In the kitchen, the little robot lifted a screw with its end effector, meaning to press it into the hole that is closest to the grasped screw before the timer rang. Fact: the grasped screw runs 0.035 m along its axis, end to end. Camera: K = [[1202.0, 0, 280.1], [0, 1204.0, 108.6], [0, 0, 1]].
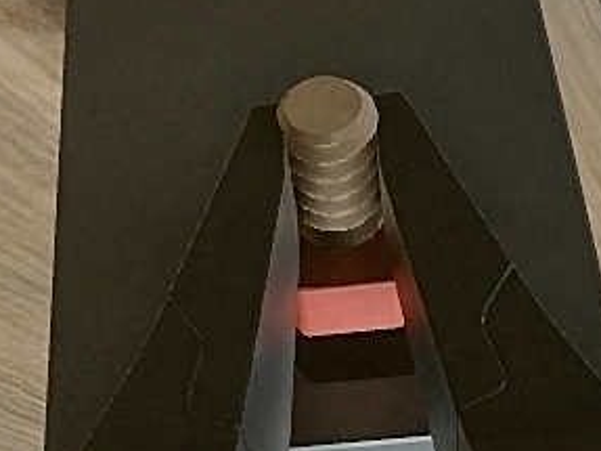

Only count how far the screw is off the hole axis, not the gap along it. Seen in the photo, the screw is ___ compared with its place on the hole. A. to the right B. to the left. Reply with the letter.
B
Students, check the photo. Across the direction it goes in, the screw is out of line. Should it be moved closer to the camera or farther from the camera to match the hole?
Closer
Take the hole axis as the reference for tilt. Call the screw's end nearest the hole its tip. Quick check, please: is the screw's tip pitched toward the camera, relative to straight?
Yes
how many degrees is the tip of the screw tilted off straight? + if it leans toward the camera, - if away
+8.0°
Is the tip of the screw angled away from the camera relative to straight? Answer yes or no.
no
